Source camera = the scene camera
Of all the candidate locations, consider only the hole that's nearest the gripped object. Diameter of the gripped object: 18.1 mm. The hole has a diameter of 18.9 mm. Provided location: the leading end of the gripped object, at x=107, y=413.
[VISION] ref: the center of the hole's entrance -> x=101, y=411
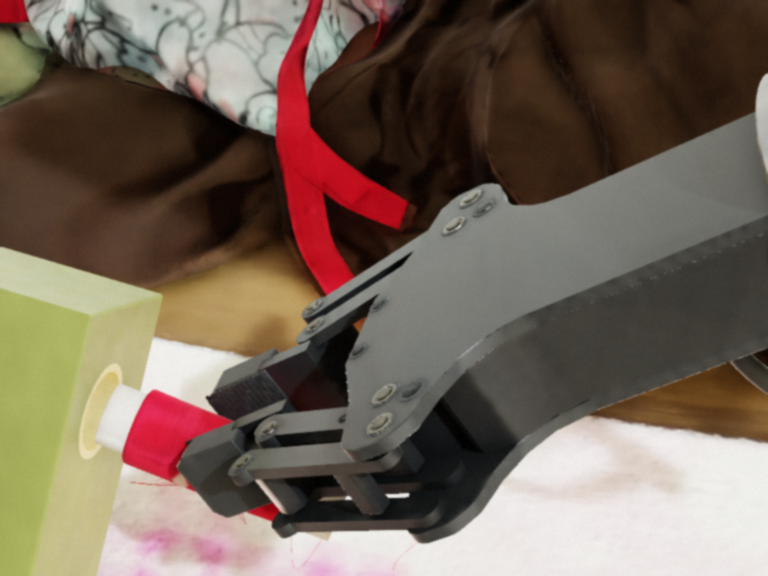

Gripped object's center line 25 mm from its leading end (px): x=209, y=454
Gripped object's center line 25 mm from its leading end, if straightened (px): x=209, y=444
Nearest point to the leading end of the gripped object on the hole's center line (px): x=110, y=414
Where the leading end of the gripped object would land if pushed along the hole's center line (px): x=98, y=410

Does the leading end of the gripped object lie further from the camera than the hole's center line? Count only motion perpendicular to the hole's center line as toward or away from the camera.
No

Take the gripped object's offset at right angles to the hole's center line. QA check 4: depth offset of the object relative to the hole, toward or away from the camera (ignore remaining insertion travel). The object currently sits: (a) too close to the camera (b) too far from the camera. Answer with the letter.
a

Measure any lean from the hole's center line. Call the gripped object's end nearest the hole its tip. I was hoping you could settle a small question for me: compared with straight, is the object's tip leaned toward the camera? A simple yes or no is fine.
Yes
